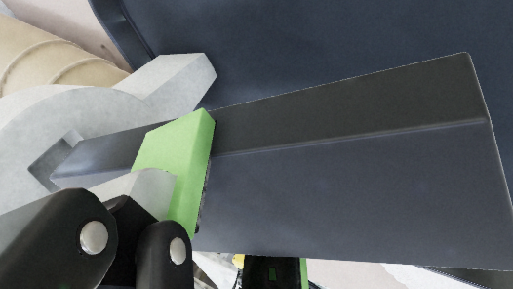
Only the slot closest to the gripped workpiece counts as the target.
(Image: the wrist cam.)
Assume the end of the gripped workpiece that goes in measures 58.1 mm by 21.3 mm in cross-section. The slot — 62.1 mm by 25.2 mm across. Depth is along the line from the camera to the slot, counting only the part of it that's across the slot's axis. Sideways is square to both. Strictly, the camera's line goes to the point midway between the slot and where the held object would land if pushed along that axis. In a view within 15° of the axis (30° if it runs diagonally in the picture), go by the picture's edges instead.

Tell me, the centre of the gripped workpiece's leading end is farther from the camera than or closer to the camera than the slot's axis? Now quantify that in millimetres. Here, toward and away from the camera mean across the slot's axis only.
2.5 mm farther
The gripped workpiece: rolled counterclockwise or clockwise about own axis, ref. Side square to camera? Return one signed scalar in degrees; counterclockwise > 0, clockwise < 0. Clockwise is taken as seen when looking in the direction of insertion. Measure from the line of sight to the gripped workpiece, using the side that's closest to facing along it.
-35.9
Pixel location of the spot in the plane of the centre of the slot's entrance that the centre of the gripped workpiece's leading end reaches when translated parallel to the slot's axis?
[98, 190]
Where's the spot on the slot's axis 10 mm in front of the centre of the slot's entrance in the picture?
[103, 195]
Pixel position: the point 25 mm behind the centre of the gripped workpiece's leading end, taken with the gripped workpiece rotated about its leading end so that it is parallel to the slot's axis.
[140, 210]
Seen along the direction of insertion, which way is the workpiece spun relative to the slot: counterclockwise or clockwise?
It's spun counterclockwise.
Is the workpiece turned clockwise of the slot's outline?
No.
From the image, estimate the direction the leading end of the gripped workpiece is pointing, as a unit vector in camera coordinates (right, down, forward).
[-0.82, 0.23, 0.53]
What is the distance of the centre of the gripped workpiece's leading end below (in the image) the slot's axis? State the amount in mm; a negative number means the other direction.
-1.0
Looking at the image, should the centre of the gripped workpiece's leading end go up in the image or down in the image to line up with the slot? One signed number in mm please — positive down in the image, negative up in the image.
1.0
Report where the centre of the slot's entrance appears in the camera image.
[93, 190]
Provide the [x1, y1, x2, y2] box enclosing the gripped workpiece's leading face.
[46, 139, 158, 248]
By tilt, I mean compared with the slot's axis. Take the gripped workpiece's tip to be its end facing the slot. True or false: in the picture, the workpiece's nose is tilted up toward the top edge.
False
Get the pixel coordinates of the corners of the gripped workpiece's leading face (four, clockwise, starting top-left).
[78, 139], [158, 209], [139, 248], [46, 178]
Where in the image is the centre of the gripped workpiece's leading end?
[110, 196]
